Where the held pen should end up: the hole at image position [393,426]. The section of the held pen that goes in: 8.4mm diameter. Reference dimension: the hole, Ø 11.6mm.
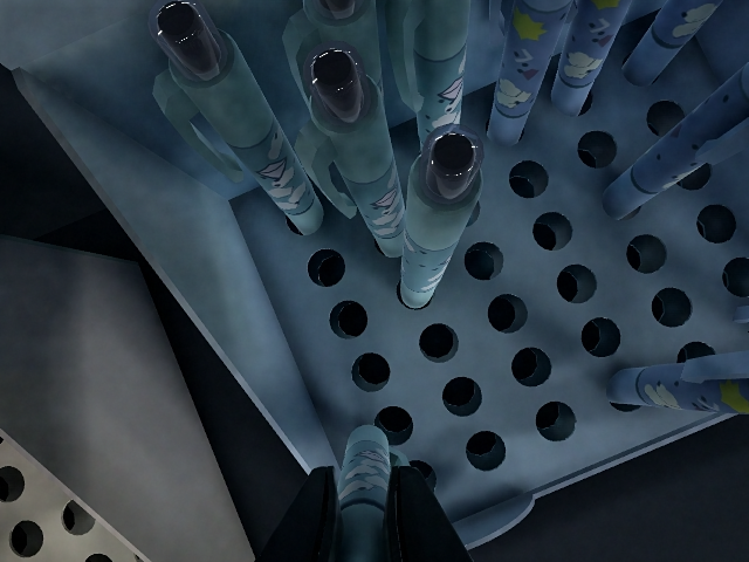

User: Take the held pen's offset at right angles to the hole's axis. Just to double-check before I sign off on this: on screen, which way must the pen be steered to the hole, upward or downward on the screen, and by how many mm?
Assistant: Upward, 3.3 mm
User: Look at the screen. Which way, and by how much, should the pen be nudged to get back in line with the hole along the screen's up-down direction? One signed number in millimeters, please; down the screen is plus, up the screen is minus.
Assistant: -3.3 mm
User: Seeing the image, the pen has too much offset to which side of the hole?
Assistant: The left
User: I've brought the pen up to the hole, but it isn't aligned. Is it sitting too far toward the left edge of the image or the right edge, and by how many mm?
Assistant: The left edge, 7.3 mm
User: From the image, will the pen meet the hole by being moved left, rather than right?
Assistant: No
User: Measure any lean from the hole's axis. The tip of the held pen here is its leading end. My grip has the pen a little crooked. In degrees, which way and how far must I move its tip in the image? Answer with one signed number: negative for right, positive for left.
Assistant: -4°
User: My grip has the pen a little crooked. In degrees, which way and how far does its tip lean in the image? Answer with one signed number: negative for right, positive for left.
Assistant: 4°
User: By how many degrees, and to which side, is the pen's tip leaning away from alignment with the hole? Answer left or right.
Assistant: 4 degrees, left
